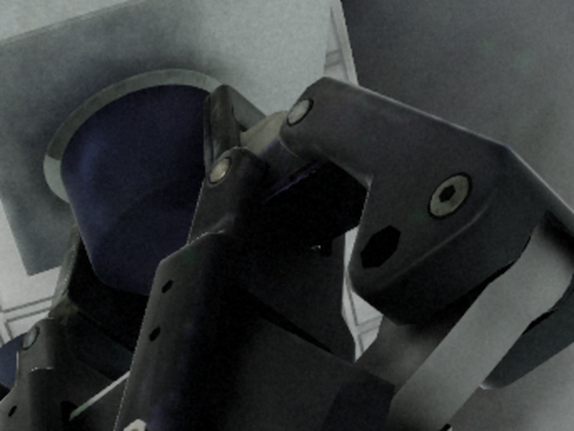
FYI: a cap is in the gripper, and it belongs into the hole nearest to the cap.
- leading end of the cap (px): (146, 149)
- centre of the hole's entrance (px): (140, 144)
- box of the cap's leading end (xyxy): [58, 81, 229, 209]
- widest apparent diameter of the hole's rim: 201 px
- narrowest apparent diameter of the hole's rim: 120 px
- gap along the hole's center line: 1.3 mm
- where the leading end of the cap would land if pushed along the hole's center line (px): (144, 145)
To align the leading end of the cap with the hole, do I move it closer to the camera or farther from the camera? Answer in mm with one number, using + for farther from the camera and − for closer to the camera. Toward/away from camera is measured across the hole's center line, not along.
-1.1
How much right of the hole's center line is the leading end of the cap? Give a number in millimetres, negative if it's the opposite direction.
+0.6
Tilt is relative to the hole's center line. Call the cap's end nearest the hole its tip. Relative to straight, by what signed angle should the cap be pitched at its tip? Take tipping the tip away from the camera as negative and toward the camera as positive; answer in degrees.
+3°
